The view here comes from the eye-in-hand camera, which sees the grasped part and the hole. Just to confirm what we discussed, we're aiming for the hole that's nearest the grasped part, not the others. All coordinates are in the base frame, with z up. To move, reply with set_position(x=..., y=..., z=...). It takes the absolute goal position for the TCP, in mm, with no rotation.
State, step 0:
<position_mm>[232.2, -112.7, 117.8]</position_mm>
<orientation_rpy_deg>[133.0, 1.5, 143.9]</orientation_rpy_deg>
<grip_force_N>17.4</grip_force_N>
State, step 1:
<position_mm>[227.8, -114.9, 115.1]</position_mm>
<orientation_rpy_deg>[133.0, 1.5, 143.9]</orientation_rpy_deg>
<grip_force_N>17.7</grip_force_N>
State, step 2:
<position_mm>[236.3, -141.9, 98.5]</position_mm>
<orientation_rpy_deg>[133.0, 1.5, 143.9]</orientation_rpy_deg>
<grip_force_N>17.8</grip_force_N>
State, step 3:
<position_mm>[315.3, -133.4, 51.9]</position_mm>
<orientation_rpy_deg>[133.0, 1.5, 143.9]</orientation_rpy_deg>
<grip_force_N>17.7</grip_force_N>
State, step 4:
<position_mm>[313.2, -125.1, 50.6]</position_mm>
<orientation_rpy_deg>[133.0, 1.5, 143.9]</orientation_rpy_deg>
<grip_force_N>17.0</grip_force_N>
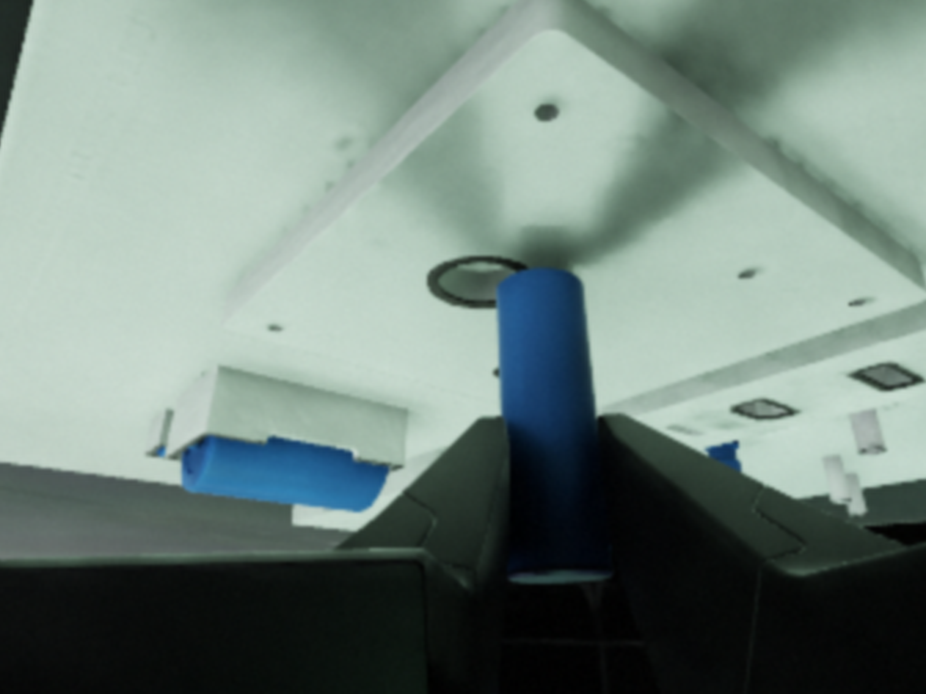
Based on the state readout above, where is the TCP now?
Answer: [313.2, -125.1, 50.6]

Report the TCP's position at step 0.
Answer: [232.2, -112.7, 117.8]
